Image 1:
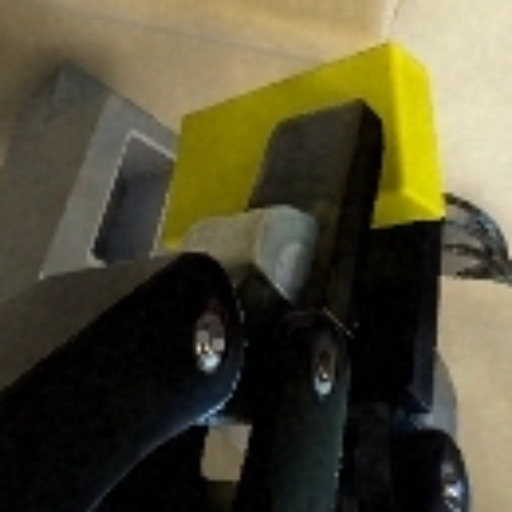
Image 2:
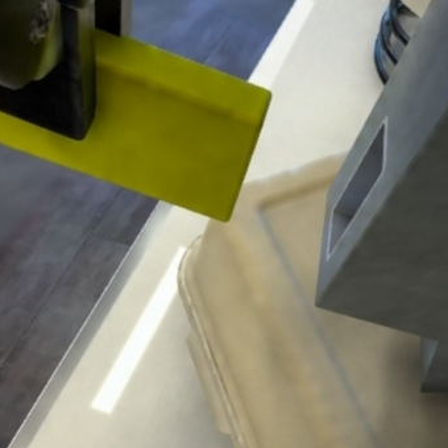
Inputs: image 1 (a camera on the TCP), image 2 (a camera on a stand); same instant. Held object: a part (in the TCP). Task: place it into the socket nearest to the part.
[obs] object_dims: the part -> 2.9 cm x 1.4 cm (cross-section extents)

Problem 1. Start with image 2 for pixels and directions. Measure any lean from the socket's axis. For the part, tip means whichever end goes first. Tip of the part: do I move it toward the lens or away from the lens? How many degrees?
Away from the lens, 3°
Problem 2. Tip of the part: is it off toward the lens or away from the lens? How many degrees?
Toward the lens, 3°
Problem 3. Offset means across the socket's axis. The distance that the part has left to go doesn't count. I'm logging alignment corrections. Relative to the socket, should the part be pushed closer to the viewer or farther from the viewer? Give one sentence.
It should be pushed farther from the viewer.
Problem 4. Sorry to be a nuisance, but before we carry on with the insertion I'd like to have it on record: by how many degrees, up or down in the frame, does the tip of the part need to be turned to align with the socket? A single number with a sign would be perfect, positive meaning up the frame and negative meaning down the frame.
+3°
